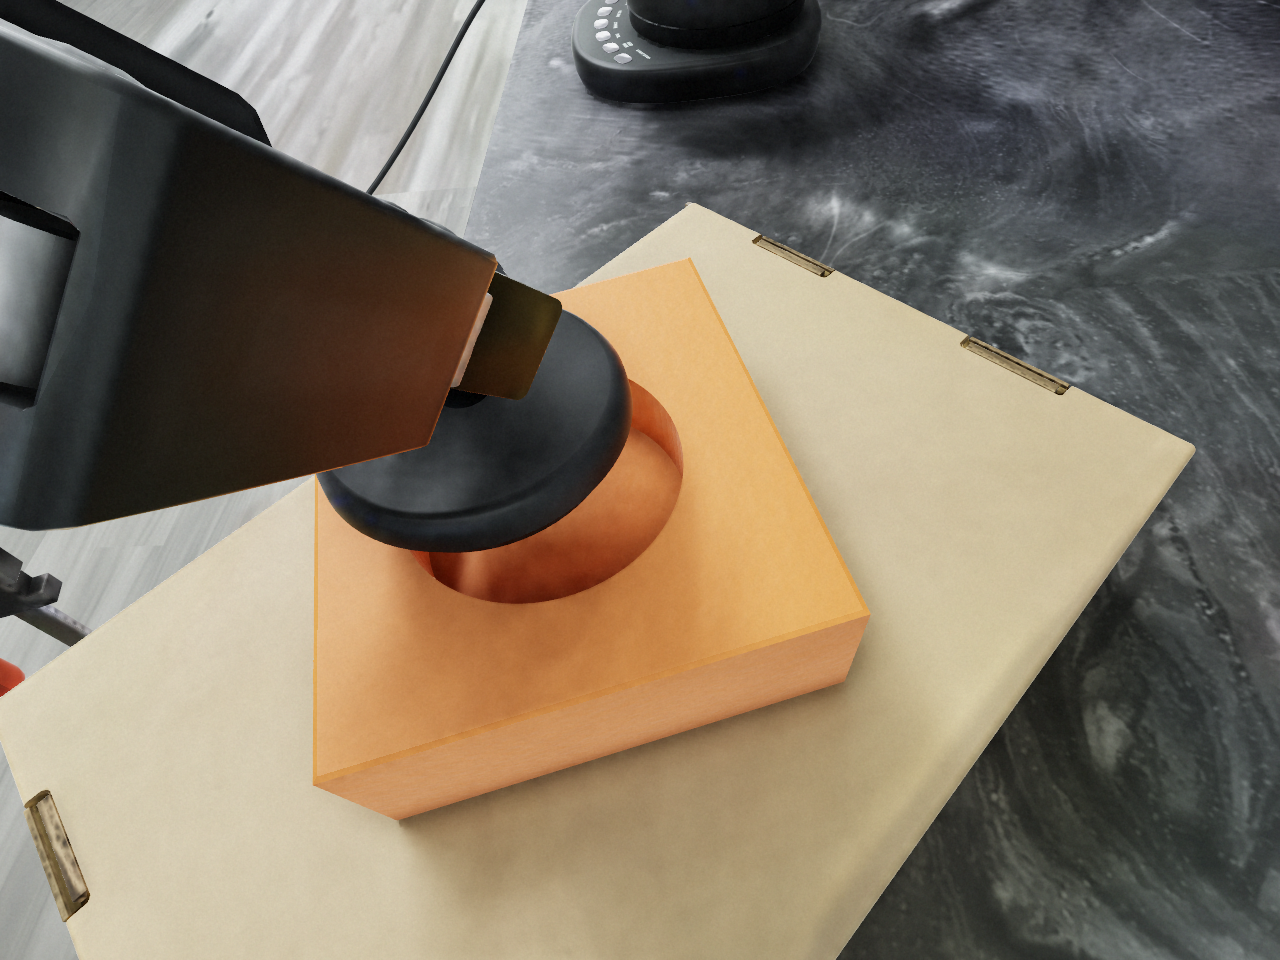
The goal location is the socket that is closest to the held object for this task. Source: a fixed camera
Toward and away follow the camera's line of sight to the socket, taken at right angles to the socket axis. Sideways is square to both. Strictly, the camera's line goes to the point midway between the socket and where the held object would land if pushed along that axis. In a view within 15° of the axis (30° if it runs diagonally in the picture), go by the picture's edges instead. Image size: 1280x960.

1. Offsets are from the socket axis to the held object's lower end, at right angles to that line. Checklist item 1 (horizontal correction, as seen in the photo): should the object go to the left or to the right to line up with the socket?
Right
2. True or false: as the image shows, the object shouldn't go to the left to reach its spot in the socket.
True
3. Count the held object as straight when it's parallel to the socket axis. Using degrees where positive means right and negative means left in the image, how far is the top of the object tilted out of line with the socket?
2°
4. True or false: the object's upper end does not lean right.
false
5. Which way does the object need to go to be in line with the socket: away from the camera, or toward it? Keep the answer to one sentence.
It needs to go toward the camera.
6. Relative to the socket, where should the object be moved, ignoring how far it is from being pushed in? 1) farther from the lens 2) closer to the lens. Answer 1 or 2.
2
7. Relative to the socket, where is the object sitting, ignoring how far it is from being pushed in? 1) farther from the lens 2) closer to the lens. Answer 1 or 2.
1
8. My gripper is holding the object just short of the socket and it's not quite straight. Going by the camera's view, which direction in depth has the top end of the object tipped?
Away from the camera
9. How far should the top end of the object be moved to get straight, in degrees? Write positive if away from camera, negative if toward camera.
-3°
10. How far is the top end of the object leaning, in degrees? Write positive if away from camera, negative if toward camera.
+3°
